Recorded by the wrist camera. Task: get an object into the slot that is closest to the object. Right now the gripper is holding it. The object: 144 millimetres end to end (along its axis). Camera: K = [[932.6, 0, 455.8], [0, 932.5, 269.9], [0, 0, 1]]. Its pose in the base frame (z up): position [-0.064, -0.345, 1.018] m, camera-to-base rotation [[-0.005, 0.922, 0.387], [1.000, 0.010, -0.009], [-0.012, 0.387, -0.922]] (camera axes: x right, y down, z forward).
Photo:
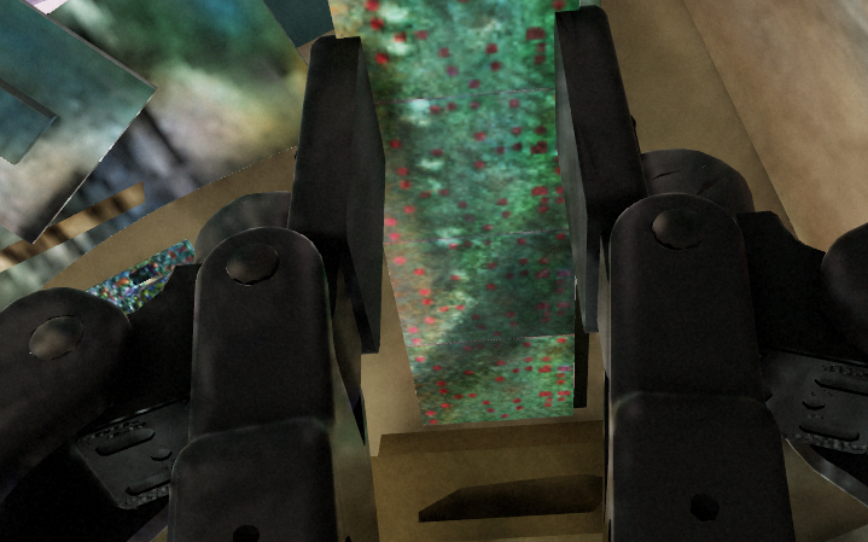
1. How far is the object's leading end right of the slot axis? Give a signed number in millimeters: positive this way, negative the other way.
-0.1
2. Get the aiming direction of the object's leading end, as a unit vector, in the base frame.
[0.88, 0.09, -0.46]
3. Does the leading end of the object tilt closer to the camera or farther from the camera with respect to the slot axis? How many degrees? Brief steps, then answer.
Leading end at (504, 412)
50 mm back along its center line: (490, 254)
If it were straight, that would be at (492, 266)
The difference has a component of 13.4 px farther from the camera
At about 4.85 px/mm, that's 13.4 / 4.85 = 2.8 mm
Its tail end leans asin(2.8 / 50) = 3° that way, so its leading end points closer to the camera
Answer: Closer, 3°
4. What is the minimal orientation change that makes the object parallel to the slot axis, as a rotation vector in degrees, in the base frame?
[0, 3, 0]
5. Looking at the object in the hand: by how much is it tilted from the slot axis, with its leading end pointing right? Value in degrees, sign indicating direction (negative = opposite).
0
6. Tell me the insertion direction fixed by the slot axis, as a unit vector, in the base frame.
[0.86, 0.08, -0.51]
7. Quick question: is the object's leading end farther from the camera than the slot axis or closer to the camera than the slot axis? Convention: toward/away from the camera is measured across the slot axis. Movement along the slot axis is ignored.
Farther
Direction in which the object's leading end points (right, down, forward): [0.09, 0.64, 0.76]
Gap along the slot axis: 3.1 mm
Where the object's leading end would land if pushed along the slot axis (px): (505, 419)
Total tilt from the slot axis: 3°
